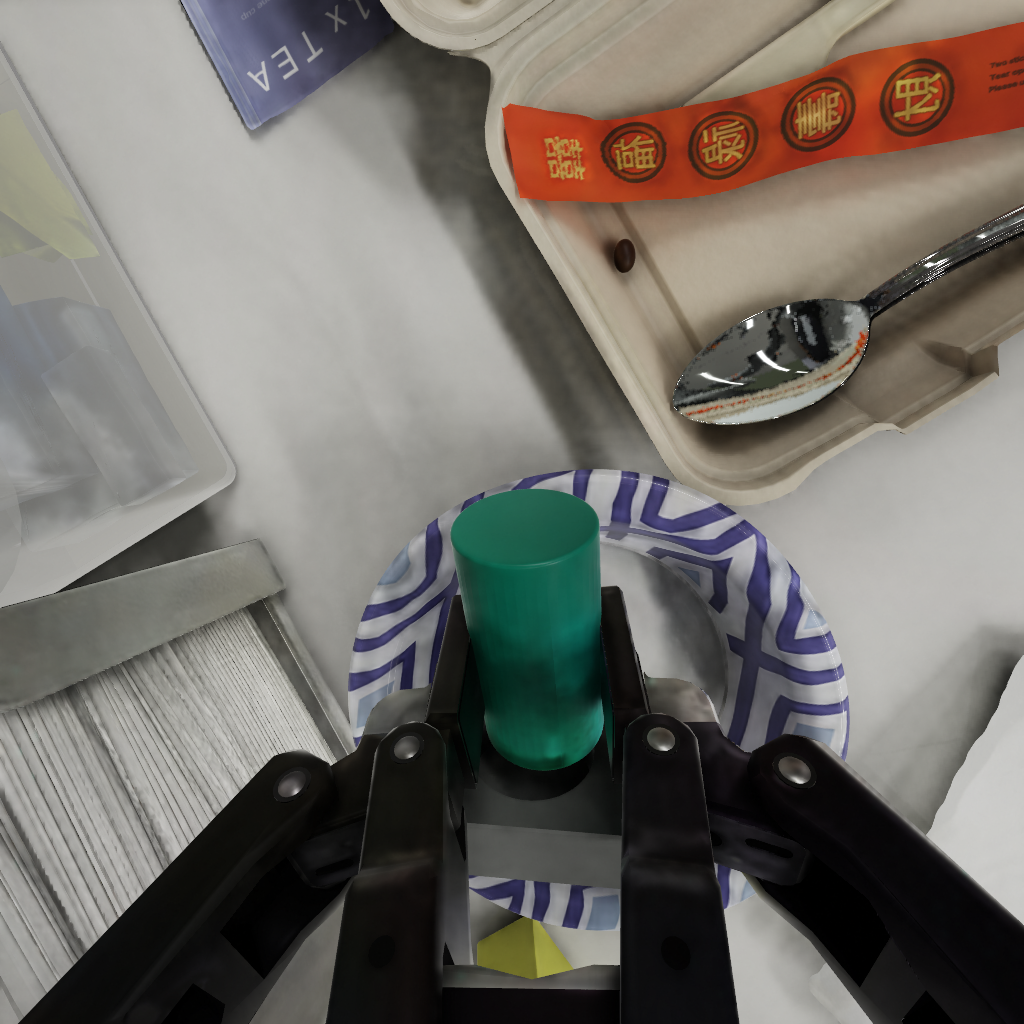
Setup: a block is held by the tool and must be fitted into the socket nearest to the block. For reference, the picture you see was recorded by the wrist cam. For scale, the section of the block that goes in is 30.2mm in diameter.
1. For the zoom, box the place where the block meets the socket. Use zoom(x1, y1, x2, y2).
zoom(380, 440, 820, 880)
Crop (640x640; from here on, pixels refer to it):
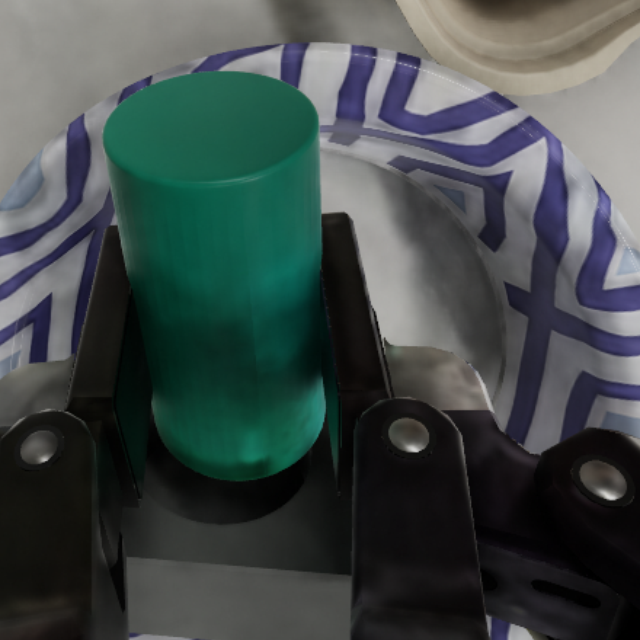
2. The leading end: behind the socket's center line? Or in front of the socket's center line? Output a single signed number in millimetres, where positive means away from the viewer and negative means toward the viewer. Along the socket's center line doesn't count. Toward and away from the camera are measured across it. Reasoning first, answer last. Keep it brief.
Leading end at (239, 404), socket at (220, 443)
Gap along the axis ≈ 9.6 mm
Pushed straight in, it lands at (238, 444)
Its miss has a component of 0.6 px toward the viewer
Scale that way ≈ 4.45 px/mm
Offset = 0.6 / 4.45 = 0.1 mm
Answer: -0.1
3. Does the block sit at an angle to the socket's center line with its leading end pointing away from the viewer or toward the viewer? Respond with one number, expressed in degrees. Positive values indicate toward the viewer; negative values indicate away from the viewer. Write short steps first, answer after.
If it were straight, the block would be seen about 45° from end-on
It's seen about 39° from end-on
Its tail end leans 45 - 39 = 6° toward the viewer, so its leading end points away from the viewer
Answer: -6
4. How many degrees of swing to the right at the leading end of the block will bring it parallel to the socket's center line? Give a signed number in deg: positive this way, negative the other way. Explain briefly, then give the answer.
Leading end at (239, 404)
50 mm back along its center line: (217, 172)
If it were straight, that would be at (242, 153)
The difference has a component of 24.5 px to the left
At about 6.81 px/mm, that's 24.5 / 6.81 = 3.6 mm
Its tail end leans asin(3.6 / 50) = 4° that way, so its leading end points to the right
Answer: -4
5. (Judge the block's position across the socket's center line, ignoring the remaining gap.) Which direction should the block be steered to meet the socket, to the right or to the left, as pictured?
It should be steered to the left.
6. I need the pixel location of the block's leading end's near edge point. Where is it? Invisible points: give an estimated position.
(240, 483)
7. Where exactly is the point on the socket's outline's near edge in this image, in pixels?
(218, 525)
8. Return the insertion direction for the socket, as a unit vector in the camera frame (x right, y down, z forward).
[0.02, 0.91, 0.41]
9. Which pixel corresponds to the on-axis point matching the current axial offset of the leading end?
(220, 403)
